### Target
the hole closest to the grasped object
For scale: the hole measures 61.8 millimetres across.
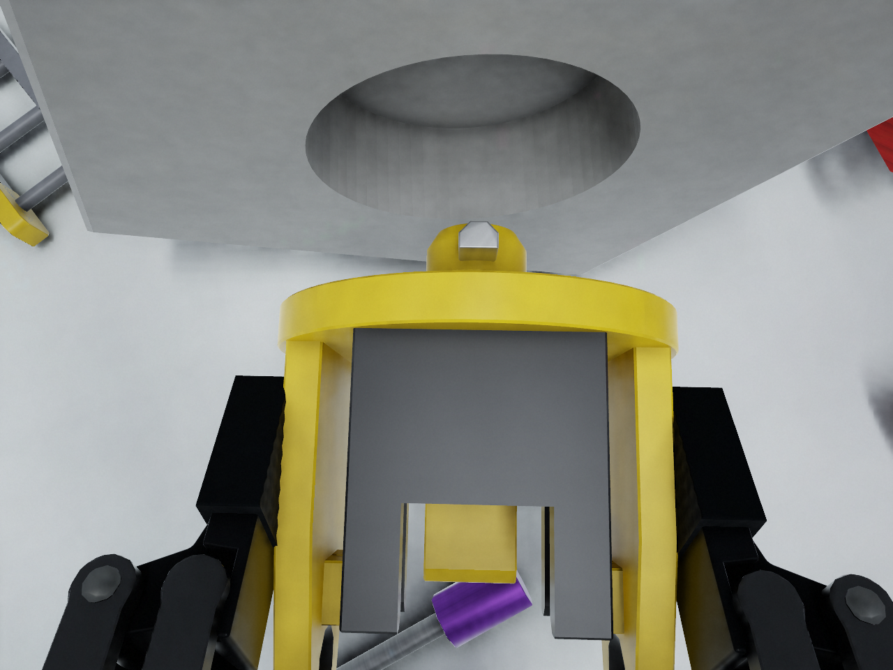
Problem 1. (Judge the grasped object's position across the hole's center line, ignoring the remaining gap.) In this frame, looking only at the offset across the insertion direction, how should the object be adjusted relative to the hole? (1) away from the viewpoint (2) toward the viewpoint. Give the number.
1
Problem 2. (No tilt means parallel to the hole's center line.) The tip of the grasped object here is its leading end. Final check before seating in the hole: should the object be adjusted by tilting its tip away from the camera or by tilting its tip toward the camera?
It should be adjusted by tilting its tip 2° away from the camera.
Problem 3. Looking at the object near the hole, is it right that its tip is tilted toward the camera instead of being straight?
Yes
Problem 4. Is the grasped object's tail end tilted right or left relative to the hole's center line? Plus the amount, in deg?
left, 4°
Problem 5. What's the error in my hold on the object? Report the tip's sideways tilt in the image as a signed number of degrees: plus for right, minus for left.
4°
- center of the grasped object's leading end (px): (476, 235)
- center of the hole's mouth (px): (471, 157)
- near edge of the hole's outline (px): (466, 55)
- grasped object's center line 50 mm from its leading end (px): (472, 558)
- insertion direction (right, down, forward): [-0.04, -0.98, 0.20]
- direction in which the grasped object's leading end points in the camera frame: [0.02, -0.99, 0.17]
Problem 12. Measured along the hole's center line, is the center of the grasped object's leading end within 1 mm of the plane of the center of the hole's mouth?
no
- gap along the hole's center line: 21.0 mm
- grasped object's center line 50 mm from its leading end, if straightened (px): (493, 560)
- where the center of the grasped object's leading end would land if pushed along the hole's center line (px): (470, 117)
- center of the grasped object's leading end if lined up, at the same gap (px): (477, 262)
